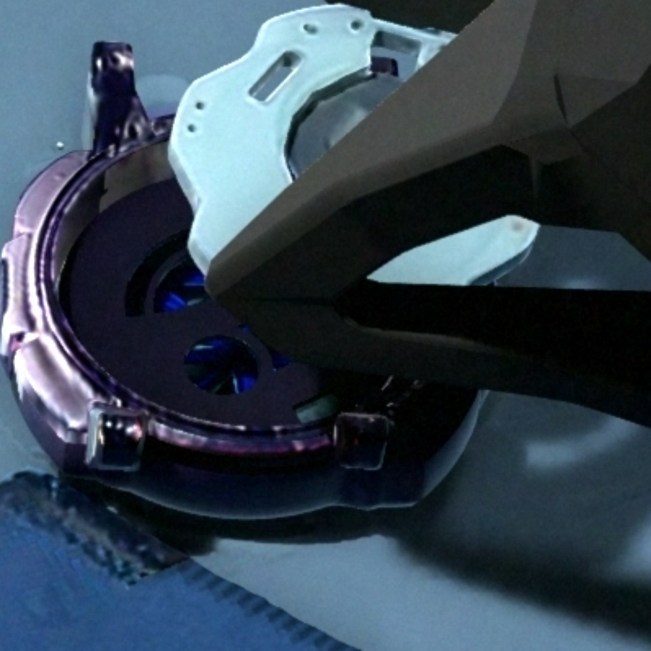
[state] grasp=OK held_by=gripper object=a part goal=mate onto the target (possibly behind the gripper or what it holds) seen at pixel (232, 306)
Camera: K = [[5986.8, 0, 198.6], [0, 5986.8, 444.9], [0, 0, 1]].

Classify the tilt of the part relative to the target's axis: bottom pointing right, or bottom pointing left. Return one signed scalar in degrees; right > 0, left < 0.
-1
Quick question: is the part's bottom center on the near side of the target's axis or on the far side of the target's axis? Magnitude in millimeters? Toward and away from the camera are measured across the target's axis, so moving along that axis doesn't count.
8.4 mm to the near side
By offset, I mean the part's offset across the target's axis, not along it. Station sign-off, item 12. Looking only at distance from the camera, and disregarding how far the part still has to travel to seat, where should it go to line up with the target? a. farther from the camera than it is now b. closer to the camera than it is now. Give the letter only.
a
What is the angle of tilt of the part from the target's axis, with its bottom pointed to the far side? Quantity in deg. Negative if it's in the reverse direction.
9
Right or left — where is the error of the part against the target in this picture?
Right
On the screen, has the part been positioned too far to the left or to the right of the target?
It has been positioned too far to the right.
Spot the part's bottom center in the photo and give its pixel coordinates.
x=355, y=182
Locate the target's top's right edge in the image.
x=407, y=334
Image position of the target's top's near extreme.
x=209, y=443
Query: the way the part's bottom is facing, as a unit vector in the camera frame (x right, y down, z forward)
[-0.09, 0.48, 0.87]
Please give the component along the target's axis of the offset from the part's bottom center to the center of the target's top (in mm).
33.2
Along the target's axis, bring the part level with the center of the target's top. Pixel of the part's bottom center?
x=321, y=381
